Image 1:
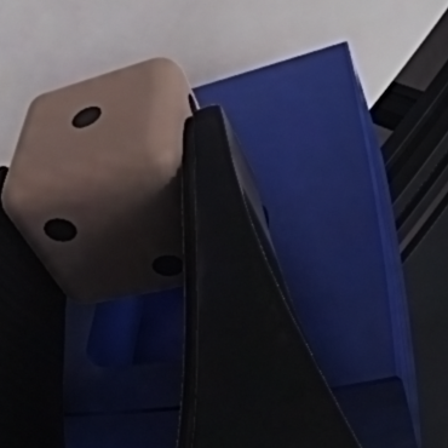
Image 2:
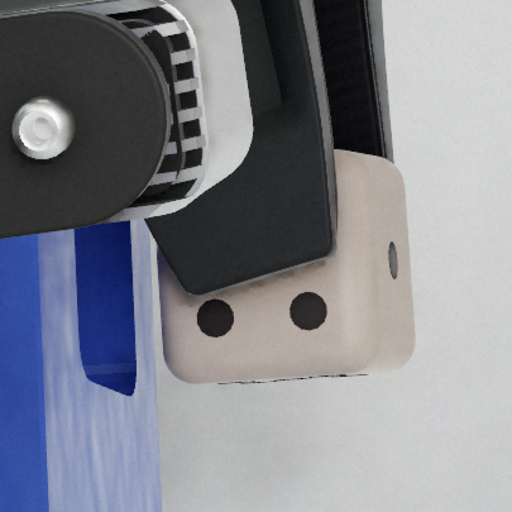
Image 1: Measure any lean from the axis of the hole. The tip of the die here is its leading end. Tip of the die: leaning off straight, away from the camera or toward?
Away
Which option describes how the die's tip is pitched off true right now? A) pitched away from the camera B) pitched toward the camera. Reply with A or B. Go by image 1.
A
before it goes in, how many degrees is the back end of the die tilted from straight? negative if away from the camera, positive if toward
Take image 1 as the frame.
+2°
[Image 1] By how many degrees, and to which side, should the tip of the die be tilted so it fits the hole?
3° to the right
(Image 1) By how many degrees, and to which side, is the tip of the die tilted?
3° to the left
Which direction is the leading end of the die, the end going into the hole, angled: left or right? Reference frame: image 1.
left
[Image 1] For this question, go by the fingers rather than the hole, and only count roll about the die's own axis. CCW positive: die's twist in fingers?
+2°
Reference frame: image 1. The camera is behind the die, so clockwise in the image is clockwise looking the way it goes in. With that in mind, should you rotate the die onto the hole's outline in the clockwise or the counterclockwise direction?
Rotate it in the clockwise direction.
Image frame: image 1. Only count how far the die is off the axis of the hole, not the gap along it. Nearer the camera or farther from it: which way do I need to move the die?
Nearer the camera.
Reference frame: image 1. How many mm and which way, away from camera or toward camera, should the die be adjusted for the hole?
3 mm toward the camera.
